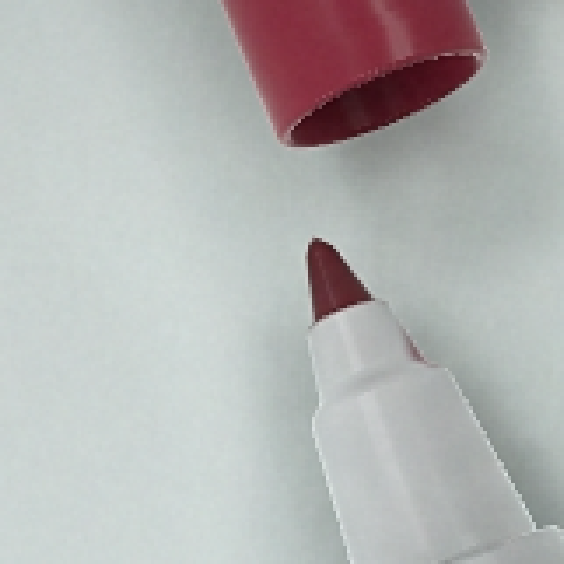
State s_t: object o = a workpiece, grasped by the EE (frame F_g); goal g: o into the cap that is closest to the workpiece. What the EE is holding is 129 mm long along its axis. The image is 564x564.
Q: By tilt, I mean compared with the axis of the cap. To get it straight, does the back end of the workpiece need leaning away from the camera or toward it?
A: Away from the camera
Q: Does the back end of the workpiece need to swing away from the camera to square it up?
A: Yes
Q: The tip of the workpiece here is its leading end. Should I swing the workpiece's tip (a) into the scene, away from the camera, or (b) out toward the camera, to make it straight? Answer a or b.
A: b
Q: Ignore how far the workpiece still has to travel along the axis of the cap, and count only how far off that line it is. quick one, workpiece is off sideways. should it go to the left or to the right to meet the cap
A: to the right
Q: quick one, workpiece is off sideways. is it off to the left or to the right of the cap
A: to the left
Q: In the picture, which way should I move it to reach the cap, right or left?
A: right
